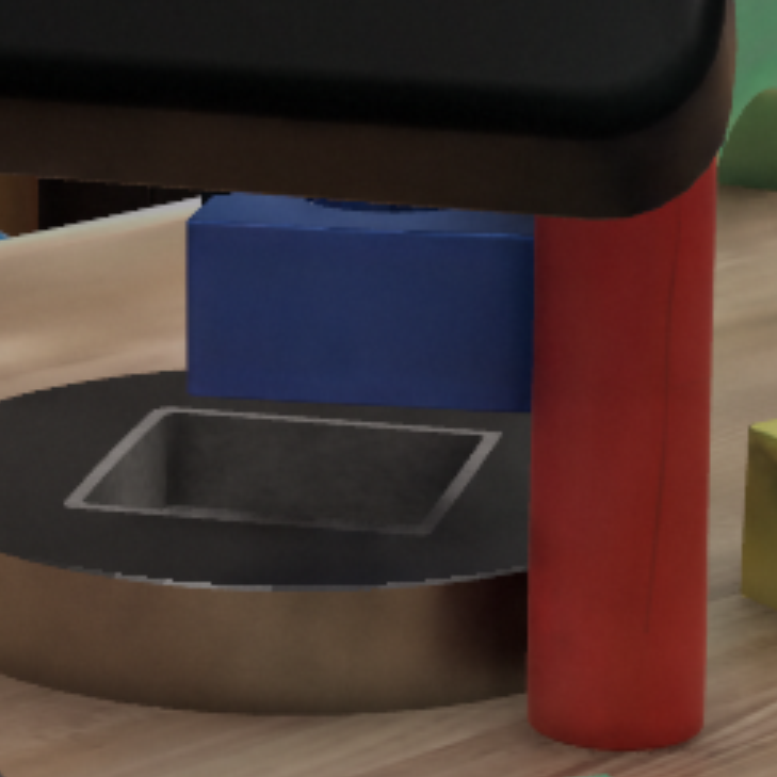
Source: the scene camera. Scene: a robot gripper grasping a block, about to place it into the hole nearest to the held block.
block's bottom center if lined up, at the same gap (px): (288, 318)
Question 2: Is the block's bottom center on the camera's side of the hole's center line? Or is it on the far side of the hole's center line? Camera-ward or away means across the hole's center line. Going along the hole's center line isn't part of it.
camera's side
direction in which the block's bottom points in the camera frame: [0.00, 0.98, 0.21]
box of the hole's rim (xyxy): [77, 411, 486, 530]
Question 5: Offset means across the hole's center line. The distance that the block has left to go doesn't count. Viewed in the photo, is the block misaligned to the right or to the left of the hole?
Right
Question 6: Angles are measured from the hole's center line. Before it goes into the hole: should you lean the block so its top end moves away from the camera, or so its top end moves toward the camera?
toward
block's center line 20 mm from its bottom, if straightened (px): (392, 277)
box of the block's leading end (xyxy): [181, 322, 590, 415]
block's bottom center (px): (391, 366)
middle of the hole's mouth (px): (286, 468)
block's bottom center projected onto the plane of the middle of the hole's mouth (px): (388, 522)
